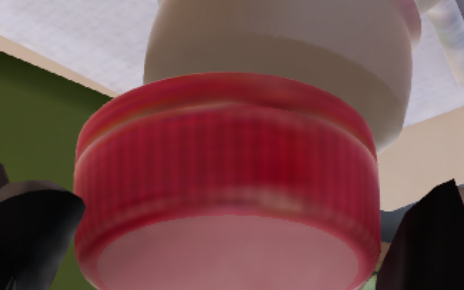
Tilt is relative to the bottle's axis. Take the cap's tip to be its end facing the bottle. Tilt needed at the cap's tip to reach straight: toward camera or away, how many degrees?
Toward, 4°
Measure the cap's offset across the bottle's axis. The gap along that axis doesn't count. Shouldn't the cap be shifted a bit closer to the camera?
Yes
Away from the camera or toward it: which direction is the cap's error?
Away from the camera.
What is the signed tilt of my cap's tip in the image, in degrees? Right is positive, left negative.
-11°
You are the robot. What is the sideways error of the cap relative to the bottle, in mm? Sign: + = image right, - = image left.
-5.1 mm
